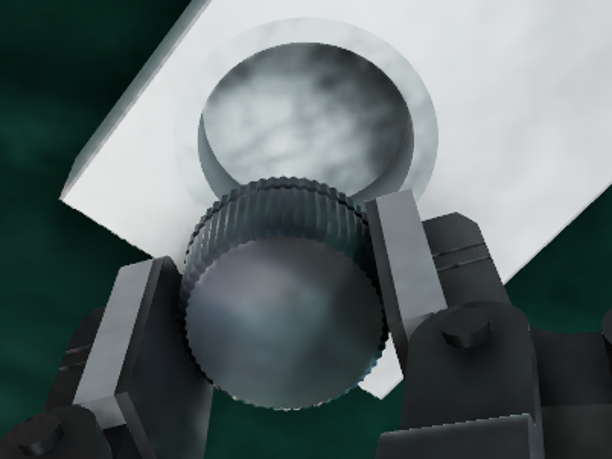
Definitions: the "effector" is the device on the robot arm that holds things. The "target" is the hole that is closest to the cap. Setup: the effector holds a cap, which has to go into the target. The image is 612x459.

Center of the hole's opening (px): [305, 146]
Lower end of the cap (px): [285, 269]
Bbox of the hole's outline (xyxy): [197, 42, 413, 238]
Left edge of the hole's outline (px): [197, 145]
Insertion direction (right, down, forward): [0.00, -0.54, 0.84]
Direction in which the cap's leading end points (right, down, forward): [0.00, -0.44, 0.90]
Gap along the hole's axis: 3.5 mm
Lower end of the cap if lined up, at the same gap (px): [305, 157]
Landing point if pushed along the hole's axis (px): [285, 257]
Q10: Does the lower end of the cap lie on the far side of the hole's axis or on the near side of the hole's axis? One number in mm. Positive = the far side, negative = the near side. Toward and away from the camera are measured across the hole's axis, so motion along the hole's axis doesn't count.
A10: 18.7
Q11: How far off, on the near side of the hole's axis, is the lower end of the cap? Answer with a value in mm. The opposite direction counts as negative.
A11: -18.7
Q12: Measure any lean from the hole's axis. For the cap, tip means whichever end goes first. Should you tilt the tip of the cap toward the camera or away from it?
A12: toward
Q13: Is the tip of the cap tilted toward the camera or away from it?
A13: away
